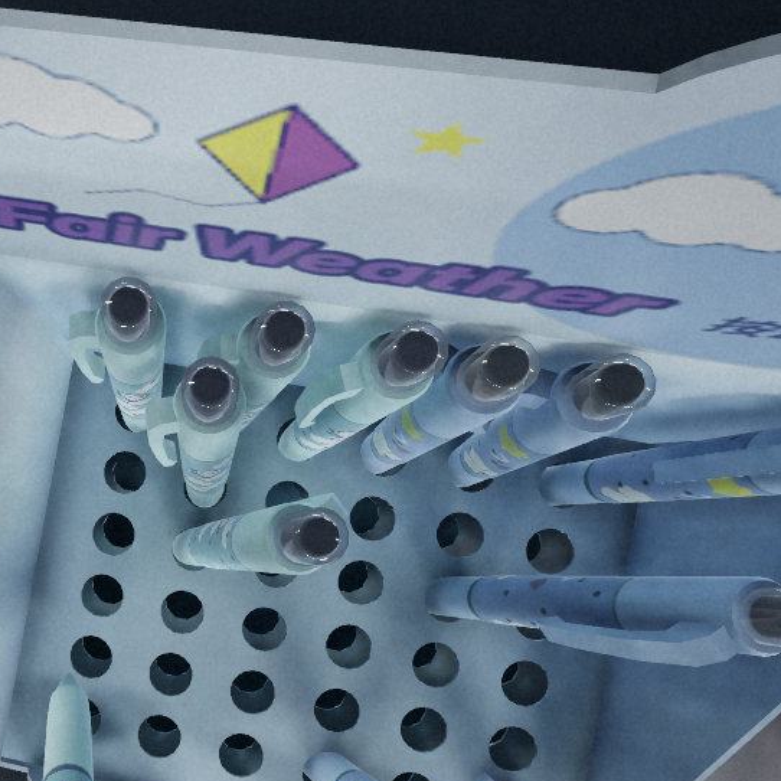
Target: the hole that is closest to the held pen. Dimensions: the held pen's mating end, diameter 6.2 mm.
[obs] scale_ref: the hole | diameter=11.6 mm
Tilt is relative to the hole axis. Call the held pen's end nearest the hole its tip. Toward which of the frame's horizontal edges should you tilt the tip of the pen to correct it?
Toward the bottom edge

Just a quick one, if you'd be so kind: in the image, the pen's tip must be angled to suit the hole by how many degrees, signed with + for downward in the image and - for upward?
+12°

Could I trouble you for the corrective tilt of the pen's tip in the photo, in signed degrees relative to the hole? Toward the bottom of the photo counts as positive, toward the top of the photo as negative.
+12°

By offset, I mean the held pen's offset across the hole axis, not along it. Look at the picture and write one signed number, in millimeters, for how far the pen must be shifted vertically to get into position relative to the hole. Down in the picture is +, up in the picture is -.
-3.0 mm

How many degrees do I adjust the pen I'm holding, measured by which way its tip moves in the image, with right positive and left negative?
10°

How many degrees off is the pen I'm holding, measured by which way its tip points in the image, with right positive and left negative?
-10°

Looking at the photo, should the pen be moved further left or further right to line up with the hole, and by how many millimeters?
Further right, 3.9 mm

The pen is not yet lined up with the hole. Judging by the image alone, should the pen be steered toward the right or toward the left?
Toward the right

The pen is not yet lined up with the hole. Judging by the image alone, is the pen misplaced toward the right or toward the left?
Toward the left
